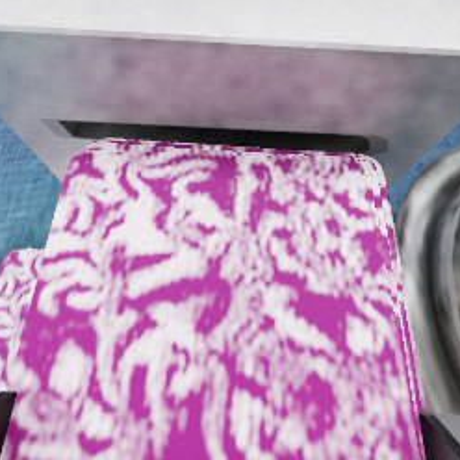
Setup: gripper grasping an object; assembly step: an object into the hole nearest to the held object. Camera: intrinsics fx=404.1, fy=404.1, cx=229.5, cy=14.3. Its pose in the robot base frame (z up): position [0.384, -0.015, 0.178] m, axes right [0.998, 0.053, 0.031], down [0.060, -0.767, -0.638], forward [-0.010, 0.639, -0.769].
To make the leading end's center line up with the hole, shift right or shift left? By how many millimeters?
left, 3.4 mm
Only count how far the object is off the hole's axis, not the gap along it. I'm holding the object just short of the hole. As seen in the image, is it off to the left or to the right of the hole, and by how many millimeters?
To the right, 3.4 mm
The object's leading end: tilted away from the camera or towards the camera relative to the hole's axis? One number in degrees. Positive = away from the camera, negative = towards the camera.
-1.8
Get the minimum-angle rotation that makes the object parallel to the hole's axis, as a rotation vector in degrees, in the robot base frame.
[-2, 0, 0]
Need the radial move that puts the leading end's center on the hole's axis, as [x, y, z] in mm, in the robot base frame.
[-3.4, 0.0, -0.1]
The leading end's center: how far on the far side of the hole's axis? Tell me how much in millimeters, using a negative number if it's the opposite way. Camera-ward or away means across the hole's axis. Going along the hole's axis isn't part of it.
-0.1
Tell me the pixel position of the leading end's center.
(232, 147)
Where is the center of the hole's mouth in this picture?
(216, 137)
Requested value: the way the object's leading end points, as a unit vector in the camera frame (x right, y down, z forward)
[0.05, -0.79, 0.61]
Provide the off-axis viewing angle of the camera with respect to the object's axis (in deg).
70.3°
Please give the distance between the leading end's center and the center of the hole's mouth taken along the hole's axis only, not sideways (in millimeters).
2.1 mm
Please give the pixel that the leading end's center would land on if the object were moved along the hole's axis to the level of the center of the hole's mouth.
(232, 137)
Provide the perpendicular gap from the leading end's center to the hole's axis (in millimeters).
3.4 mm
